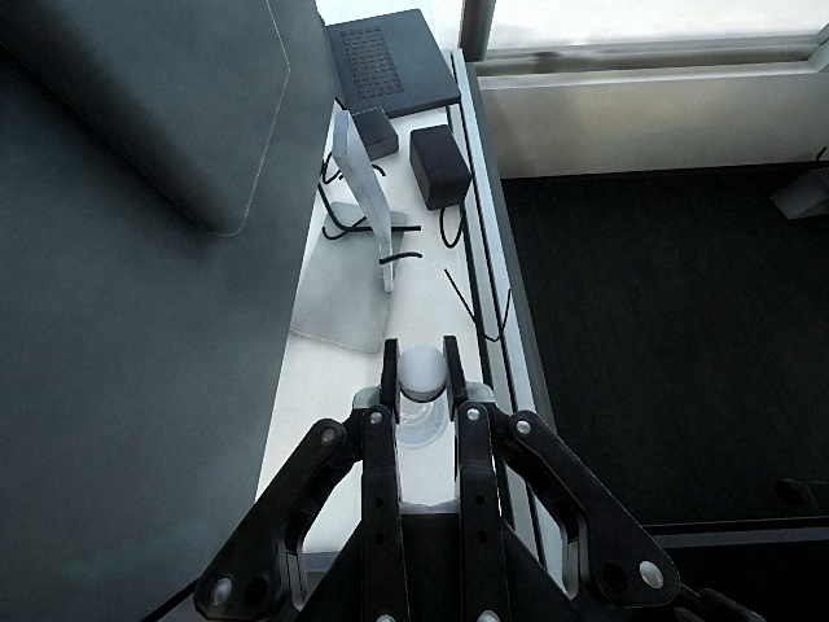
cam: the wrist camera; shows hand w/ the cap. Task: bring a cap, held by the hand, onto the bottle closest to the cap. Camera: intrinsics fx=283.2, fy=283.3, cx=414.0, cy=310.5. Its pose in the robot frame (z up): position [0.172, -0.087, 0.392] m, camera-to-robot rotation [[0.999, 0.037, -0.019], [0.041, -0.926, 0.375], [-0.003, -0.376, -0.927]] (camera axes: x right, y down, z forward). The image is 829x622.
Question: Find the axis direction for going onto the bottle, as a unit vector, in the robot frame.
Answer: [0.00, 0.00, -1.00]
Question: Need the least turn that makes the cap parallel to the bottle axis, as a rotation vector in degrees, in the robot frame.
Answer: [9, 2, 0]
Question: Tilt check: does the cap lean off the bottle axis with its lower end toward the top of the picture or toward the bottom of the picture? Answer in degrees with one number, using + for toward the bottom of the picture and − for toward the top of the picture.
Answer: 9
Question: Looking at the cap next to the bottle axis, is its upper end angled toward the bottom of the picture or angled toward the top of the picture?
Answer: Up
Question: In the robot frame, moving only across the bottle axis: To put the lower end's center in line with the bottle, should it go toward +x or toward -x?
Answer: -x
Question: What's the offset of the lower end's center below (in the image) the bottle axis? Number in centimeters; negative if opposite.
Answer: -0.94
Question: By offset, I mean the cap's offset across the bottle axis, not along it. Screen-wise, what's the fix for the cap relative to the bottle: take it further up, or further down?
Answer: Take it further down on the screen.
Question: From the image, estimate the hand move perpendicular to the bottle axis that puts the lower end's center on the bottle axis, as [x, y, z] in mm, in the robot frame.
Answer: [-6.4, -9.7, 0.0]
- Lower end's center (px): (422, 377)
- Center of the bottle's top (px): (410, 399)
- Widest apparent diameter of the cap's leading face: 51 px
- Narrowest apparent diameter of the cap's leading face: 49 px
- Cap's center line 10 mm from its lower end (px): (422, 371)
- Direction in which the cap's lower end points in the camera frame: [0.03, 0.51, 0.86]
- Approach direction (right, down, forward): [0.00, 0.38, 0.93]
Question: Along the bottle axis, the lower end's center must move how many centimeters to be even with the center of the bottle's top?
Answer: Hard to tell from nearly end-on: about 1.80 to 3.70 cm. A side view would help.
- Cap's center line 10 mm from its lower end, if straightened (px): (422, 374)
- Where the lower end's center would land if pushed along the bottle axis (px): (421, 383)
